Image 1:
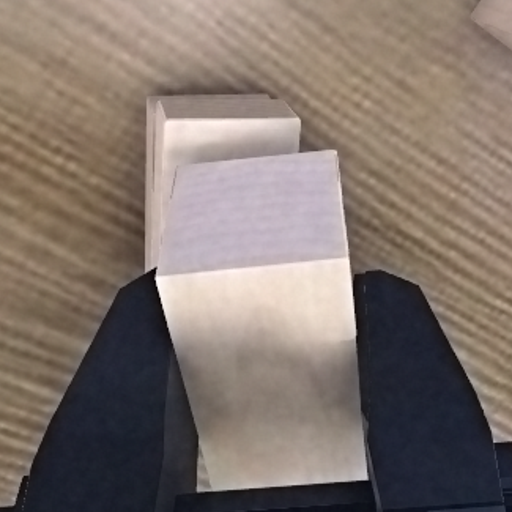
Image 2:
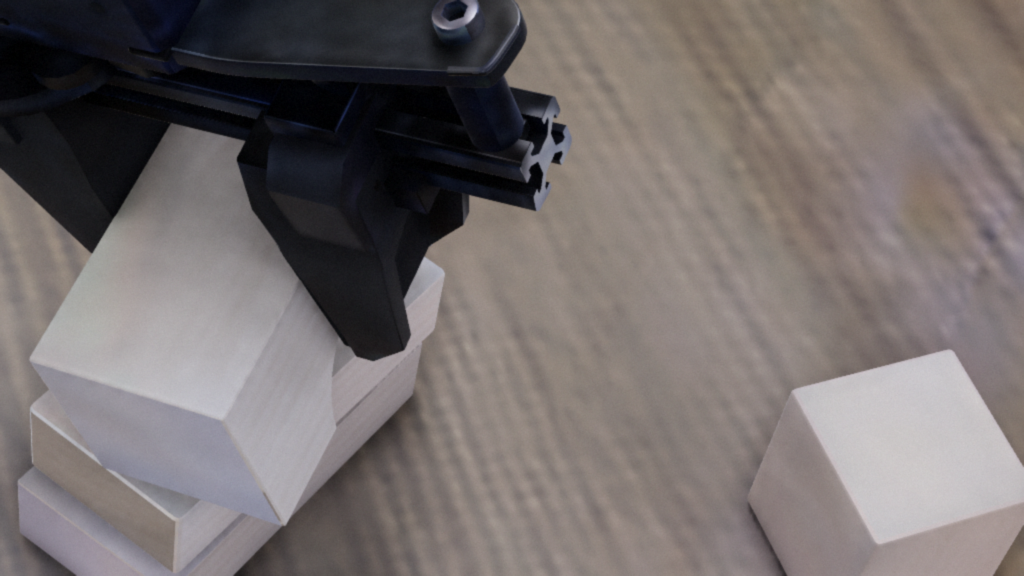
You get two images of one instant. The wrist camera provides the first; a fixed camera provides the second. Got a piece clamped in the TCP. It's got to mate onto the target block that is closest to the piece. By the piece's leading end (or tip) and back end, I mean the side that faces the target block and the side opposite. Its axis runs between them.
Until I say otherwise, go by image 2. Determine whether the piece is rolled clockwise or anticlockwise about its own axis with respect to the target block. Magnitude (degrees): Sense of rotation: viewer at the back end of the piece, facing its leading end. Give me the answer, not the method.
anticlockwise, 13°

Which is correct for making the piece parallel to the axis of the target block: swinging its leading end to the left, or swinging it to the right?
left

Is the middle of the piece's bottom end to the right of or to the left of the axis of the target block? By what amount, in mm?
right, 6.4 mm

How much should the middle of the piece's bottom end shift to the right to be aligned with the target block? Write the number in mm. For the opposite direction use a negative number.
-6.4

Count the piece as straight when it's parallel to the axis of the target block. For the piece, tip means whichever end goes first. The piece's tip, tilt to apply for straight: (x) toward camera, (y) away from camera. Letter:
x

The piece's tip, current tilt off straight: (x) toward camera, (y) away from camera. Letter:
y

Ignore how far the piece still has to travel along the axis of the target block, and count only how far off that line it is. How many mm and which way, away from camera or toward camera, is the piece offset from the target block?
4.5 mm toward the camera.

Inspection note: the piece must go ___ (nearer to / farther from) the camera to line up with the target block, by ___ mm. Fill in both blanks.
Farther from, 4.5 mm

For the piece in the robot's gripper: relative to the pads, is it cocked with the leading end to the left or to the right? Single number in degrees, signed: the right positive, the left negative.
-1
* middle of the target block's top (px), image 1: [226, 254]
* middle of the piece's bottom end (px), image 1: [276, 279]
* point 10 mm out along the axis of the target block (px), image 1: [236, 278]
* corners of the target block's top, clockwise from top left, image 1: [162, 119], [303, 117], [282, 372], [152, 386]
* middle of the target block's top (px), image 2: [245, 334]
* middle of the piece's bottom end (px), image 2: [292, 313]
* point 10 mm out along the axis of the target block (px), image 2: [249, 293]
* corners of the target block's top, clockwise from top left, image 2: [23, 404], [304, 169], [450, 270], [179, 523]
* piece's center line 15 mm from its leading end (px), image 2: [262, 255]
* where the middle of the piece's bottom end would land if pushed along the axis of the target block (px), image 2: [287, 363]
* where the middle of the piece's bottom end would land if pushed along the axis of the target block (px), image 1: [262, 252]
